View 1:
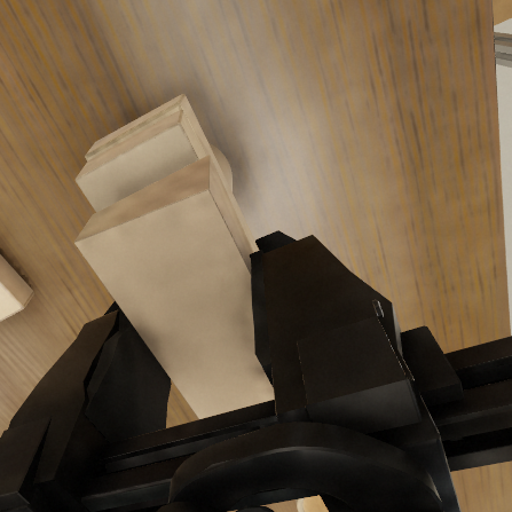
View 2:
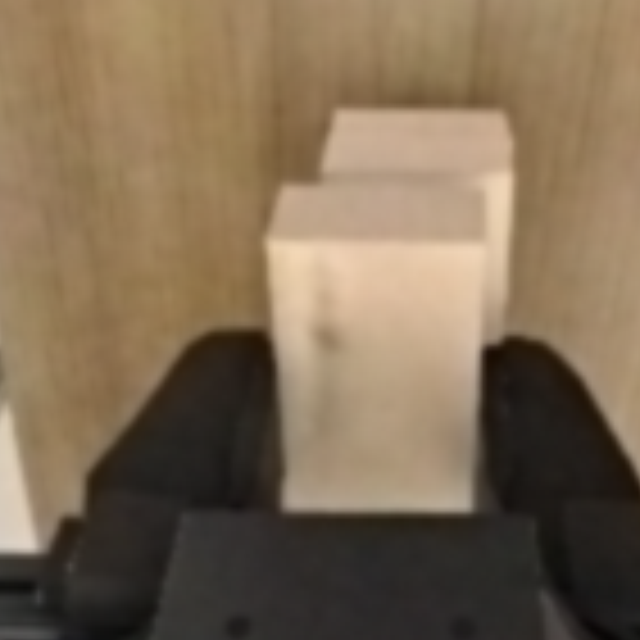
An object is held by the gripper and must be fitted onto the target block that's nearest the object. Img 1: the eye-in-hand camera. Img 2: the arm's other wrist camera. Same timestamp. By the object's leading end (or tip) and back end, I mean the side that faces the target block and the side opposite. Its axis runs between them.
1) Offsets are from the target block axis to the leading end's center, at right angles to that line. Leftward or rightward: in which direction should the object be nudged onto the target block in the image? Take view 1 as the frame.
Leftward

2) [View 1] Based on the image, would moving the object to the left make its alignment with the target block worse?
No

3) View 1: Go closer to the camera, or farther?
Closer.

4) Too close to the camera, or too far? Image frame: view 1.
Too far.
